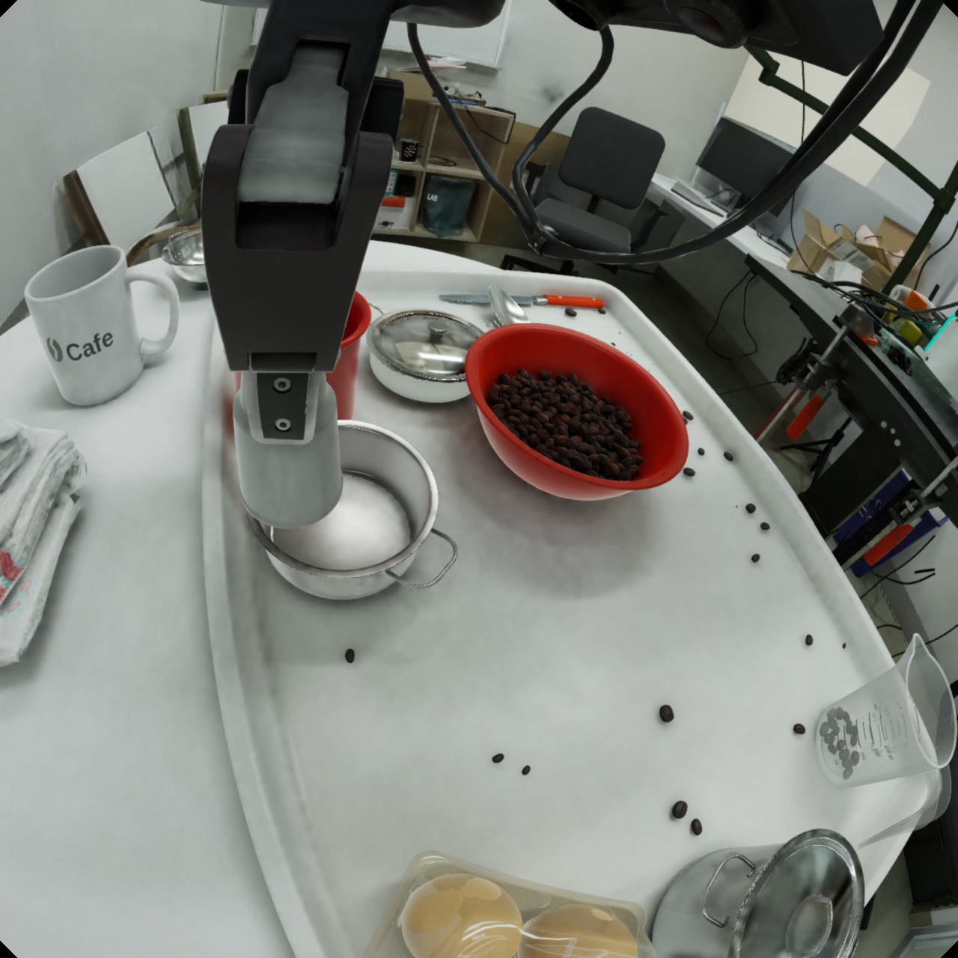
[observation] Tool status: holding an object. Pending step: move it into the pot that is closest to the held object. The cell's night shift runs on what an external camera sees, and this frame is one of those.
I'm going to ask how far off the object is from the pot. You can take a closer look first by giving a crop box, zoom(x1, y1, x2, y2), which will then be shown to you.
zoom(140, 270, 550, 680)
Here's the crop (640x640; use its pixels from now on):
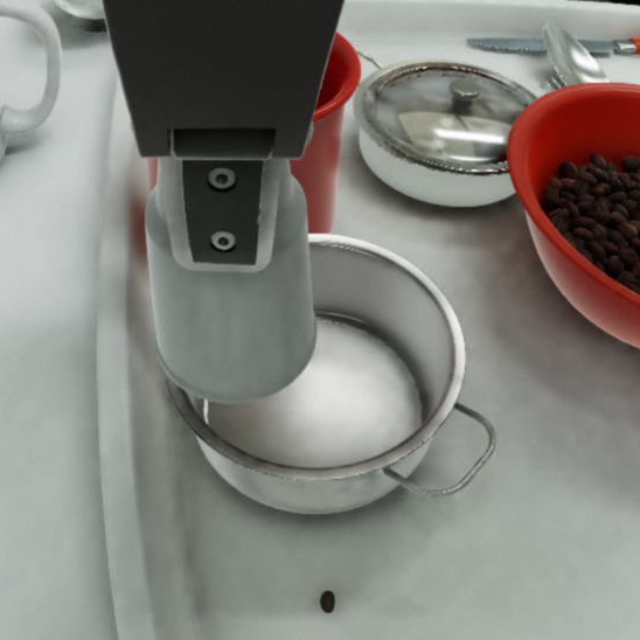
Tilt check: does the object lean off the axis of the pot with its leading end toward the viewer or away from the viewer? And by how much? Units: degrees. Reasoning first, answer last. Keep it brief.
Leading end at [235, 334]
20 mm back along its center line: [231, 288]
If it were straight, that would be at [230, 287]
The difference has a component of 0.4 px toward the viewer
At about 2.85 px/mm, that's 0.4 / 2.85 = 0.1 mm
Its upper end leans asin(0.1 / 20) = 0° that way
=> 0 degrees
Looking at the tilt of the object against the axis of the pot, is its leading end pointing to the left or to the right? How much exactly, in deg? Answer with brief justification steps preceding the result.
Leading end at [235, 334]
20 mm back along its center line: [231, 288]
If it were straight, that would be at [230, 287]
The difference has a component of 0.5 px to the right
At about 3.7 px/mm, that's 0.5 / 3.7 = 0.1 mm
Its upper end leans asin(0.1 / 20) = 0° that way
=> 0 degrees
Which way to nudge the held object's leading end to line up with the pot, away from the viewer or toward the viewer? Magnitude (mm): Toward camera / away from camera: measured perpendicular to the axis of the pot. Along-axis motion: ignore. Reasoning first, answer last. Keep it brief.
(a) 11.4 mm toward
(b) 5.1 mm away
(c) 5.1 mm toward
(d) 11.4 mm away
Leading end at [235, 334], pot at [314, 340]
Gap along the axis ≈ 19.7 mm
Pushed straight in, it lands at [240, 374]
Its miss has a component of 29.6 px toward the viewer
Scale that way ≈ 2.6 px/mm
Offset = 29.6 / 2.6 = 11.4 mm
=> d
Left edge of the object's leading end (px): [156, 337]
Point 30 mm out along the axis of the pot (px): [316, 277]
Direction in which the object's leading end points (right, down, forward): [-0.25, 0.62, 0.74]
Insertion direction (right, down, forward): [-0.24, 0.62, 0.74]
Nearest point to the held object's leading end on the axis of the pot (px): [315, 300]
